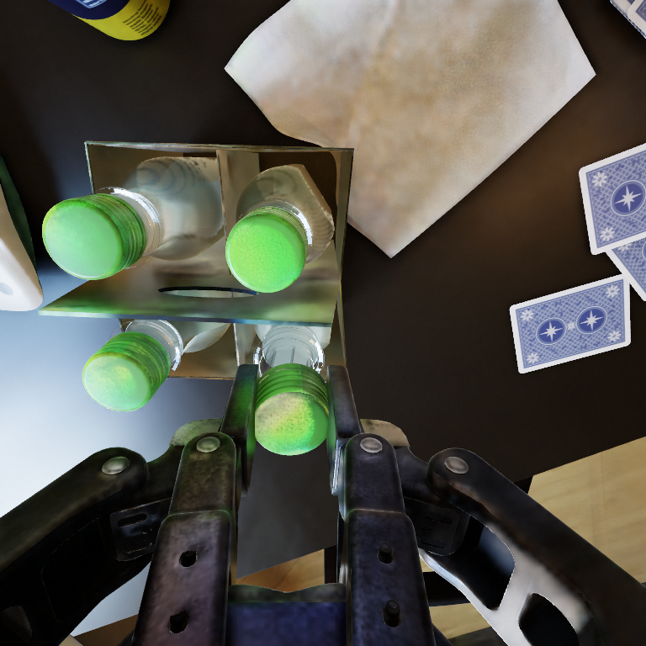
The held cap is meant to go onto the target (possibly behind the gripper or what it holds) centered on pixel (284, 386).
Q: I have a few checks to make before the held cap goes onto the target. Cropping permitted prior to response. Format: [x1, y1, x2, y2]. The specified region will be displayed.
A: [220, 320, 350, 450]
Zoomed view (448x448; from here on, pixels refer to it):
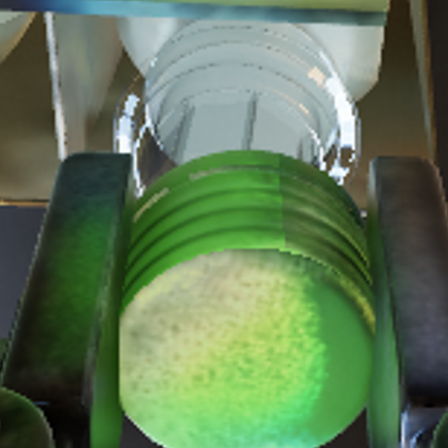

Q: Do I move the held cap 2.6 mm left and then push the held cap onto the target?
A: No. Tilt the held cap's rear end 5.3 deg left, pivoting on its leading end. Then make that move, and guide it straight on.
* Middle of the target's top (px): (222, 231)
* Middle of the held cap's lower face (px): (244, 255)
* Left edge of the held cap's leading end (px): (117, 244)
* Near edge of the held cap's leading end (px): (261, 147)
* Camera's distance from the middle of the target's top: 14.6 cm
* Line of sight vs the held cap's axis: 34.5 deg
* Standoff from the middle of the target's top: 4.9 mm
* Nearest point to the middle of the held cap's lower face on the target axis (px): (218, 256)
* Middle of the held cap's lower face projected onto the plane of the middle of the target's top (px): (247, 230)
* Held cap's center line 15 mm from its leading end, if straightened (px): (232, 344)
